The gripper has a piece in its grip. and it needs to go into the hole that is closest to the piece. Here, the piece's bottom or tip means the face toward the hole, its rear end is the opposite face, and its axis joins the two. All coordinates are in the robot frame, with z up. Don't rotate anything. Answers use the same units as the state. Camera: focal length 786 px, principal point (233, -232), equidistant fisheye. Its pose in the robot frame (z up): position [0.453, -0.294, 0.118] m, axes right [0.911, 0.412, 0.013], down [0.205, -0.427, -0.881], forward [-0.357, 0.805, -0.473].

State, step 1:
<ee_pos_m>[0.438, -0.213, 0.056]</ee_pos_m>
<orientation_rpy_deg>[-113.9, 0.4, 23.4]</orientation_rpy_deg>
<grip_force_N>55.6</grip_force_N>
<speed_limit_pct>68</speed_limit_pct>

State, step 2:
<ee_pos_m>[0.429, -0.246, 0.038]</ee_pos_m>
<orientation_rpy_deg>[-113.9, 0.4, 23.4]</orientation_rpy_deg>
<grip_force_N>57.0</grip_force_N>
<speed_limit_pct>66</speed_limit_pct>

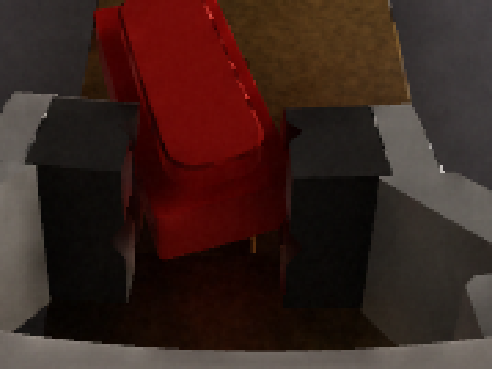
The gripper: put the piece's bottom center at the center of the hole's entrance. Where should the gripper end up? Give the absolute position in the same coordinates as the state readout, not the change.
[0.427, -0.243, 0.030]

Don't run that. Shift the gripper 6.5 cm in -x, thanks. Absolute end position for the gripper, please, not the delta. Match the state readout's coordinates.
[0.364, -0.246, 0.038]

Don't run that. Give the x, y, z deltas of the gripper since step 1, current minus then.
[-0.009, -0.033, -0.018]
